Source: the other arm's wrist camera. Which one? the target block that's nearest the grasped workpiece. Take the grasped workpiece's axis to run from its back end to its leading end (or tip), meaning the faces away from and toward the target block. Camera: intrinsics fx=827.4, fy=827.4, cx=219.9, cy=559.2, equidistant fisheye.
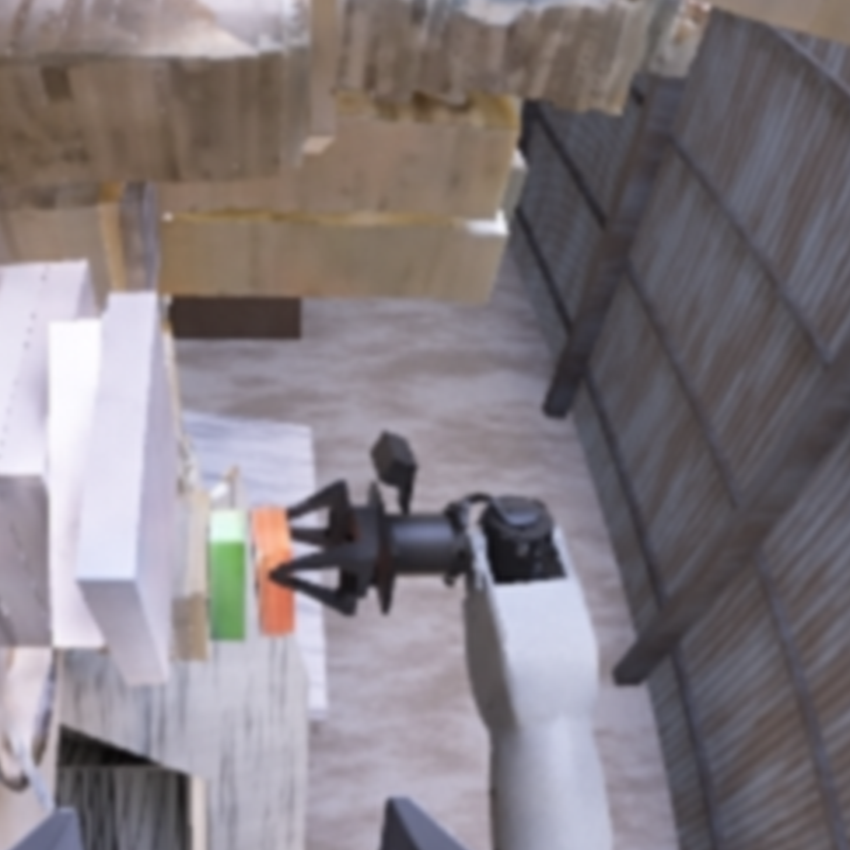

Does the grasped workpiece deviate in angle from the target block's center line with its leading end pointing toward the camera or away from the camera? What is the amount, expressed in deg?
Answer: 0 degrees
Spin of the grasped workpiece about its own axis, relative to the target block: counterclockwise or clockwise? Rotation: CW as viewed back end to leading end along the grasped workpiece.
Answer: Counterclockwise
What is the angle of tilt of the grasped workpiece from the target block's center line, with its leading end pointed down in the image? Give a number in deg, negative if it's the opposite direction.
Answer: 6
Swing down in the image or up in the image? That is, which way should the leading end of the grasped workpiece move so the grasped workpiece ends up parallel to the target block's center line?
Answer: Up
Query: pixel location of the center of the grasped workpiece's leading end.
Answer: (255, 573)
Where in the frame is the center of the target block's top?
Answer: (245, 575)
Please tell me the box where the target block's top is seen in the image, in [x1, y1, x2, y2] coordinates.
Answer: [245, 508, 246, 642]
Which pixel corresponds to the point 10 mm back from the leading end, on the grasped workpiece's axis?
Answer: (266, 572)
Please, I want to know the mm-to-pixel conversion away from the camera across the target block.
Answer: 0.0
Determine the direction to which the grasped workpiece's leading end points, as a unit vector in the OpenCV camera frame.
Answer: [-0.99, 0.10, 0.03]
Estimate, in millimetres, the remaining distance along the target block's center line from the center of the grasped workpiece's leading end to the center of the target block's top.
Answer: Hard to tell at this size: probably 0 to 25 mm. A closer look would help.
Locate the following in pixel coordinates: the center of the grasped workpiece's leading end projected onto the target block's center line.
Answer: (255, 575)
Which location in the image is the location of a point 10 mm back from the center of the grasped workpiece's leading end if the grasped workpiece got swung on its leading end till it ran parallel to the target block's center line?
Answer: (266, 573)
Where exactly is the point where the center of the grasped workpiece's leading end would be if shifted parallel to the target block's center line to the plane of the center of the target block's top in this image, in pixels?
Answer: (245, 573)
